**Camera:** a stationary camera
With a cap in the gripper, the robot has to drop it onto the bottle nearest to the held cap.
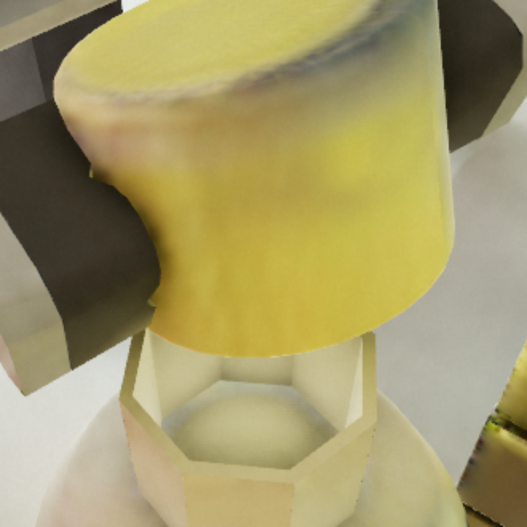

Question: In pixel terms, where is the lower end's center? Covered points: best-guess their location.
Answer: (283, 255)
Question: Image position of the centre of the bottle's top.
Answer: (248, 365)
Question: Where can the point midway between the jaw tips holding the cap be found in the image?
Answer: (310, 226)
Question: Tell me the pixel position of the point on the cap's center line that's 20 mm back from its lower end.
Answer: (244, 74)
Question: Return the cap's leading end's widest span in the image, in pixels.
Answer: 331 px
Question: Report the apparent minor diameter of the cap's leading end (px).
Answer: 184 px
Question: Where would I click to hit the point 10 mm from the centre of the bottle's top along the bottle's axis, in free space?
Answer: (249, 306)
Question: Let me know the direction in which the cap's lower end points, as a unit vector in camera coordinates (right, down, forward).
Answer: [0.26, 0.77, 0.58]
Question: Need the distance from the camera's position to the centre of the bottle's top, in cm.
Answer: 8.7 cm
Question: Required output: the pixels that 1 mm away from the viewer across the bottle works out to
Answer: 7.7
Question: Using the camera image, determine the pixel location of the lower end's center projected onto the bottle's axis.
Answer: (249, 318)
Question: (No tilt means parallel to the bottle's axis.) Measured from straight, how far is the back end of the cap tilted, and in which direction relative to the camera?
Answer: 13°, away from the camera
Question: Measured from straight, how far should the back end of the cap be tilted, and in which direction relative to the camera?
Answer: 13°, toward the camera
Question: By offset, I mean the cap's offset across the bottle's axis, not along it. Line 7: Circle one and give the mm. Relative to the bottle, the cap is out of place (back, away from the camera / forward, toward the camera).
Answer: Back, away from the camera, 8.5 mm
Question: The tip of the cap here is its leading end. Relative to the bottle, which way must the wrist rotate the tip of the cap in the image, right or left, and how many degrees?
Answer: Left, 12 degrees
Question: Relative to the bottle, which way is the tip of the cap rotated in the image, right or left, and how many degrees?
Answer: Right, 12 degrees
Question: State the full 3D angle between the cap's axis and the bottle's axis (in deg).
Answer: 18 degrees
